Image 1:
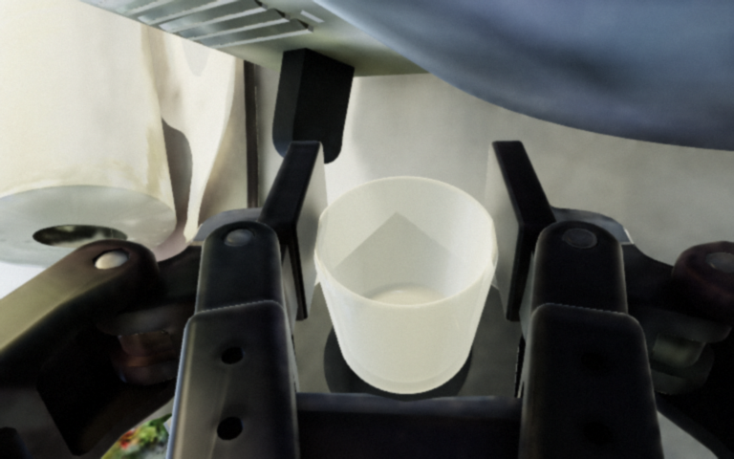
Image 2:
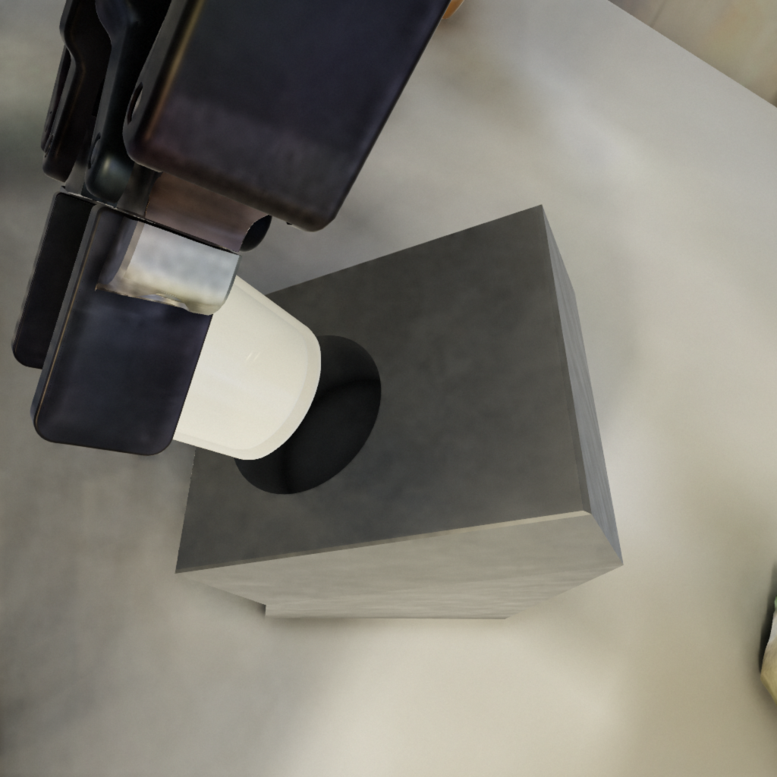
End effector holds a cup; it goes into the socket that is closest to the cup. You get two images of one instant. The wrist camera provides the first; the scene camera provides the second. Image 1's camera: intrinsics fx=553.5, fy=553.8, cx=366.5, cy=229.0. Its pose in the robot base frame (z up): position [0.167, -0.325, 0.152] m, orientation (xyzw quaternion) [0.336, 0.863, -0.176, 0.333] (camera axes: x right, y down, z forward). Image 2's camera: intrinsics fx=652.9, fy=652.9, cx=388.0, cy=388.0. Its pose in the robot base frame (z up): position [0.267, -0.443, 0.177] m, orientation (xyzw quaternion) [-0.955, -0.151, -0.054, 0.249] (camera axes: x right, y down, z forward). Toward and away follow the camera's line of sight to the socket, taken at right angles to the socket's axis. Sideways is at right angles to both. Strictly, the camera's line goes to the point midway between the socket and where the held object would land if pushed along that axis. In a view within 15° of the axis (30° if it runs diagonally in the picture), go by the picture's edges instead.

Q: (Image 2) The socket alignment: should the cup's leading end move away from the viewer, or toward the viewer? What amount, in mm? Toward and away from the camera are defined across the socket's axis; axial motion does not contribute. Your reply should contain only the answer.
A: Toward, 4.1 mm

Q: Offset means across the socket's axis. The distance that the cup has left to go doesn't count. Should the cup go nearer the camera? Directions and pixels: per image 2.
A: Yes

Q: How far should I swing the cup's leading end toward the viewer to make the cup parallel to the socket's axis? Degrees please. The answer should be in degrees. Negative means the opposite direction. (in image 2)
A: -14

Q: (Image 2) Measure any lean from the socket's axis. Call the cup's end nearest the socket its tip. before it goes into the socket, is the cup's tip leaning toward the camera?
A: yes

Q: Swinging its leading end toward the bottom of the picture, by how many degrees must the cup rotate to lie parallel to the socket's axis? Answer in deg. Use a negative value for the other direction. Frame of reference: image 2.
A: 11
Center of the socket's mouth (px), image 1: [395, 350]
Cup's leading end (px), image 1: [404, 338]
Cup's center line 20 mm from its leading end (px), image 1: [404, 289]
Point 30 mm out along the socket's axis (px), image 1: [361, 300]
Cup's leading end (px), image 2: [277, 394]
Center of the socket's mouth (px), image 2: [302, 410]
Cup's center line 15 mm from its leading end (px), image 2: [223, 367]
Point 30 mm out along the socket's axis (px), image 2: [222, 345]
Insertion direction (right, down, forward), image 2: [0.43, 0.46, 0.78]
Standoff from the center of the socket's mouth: 5.8 mm
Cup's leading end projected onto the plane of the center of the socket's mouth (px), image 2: [291, 404]
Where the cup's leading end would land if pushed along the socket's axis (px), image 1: [409, 346]
